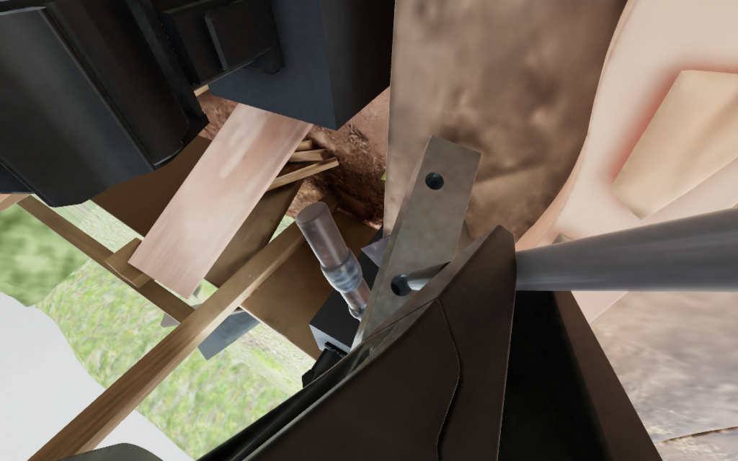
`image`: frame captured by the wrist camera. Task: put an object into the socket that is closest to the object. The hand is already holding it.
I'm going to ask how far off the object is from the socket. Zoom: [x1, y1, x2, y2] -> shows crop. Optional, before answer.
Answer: [360, 230, 460, 330]
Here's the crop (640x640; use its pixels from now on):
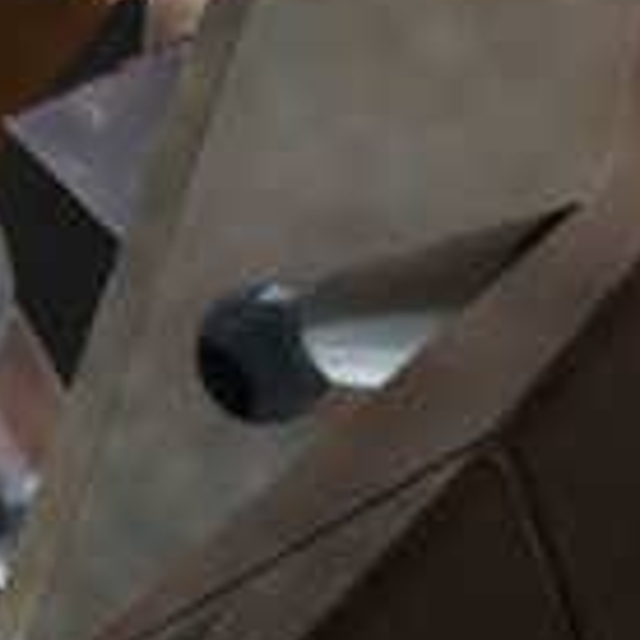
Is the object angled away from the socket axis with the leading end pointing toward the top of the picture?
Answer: yes
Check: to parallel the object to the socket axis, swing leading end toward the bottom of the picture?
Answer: yes
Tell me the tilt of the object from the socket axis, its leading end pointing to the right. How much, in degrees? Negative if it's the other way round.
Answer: 0
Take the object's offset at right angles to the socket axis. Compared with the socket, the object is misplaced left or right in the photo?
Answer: Right
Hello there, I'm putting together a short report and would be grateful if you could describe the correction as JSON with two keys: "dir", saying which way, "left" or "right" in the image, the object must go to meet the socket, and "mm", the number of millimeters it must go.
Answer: {"dir": "left", "mm": 3.4}
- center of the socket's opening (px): [265, 354]
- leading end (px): [357, 326]
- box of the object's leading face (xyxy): [296, 265, 416, 388]
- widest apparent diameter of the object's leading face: 126 px
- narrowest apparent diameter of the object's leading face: 118 px
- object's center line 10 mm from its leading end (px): [399, 322]
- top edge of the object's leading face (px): [356, 263]
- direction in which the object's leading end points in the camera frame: [-0.12, 0.18, 0.98]
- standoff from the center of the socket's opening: 13.1 mm
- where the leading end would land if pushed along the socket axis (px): [310, 354]
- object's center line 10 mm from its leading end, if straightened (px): [399, 300]
